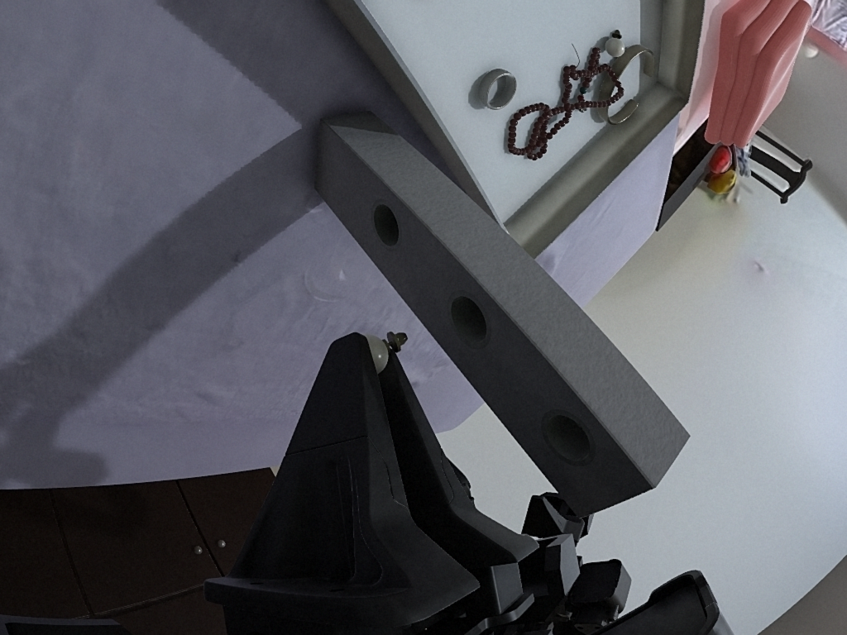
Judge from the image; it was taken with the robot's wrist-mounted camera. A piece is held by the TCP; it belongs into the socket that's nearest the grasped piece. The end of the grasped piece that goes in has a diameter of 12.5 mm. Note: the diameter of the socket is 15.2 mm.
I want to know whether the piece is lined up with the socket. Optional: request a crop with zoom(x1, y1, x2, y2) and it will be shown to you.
zoom(330, 250, 520, 440)
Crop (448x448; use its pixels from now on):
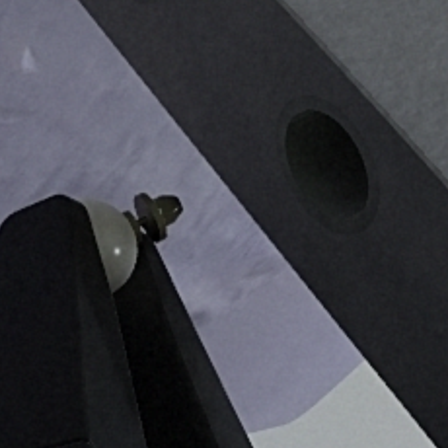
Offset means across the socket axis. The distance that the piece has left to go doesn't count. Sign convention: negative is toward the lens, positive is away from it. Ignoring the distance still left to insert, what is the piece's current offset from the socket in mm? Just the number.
14.4
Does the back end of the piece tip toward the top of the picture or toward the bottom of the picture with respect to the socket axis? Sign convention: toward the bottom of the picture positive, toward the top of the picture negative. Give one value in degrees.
0
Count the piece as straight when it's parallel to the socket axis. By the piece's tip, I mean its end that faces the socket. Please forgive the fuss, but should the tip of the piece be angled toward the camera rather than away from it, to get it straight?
No
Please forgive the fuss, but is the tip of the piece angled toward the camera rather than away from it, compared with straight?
Yes
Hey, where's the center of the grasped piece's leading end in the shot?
(179, 203)
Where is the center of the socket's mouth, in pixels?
(325, 166)
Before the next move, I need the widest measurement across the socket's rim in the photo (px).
120 px
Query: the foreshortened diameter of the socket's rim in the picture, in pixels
70 px
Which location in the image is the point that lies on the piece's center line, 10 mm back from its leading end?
(113, 235)
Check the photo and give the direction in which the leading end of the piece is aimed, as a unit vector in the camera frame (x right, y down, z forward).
[0.83, -0.40, 0.38]
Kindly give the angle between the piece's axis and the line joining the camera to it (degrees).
71°
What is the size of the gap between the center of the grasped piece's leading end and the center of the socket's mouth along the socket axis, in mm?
13.3 mm
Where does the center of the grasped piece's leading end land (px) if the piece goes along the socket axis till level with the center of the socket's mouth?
(256, 165)
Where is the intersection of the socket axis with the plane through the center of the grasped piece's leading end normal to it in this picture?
(243, 207)
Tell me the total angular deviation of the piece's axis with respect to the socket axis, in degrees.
8°
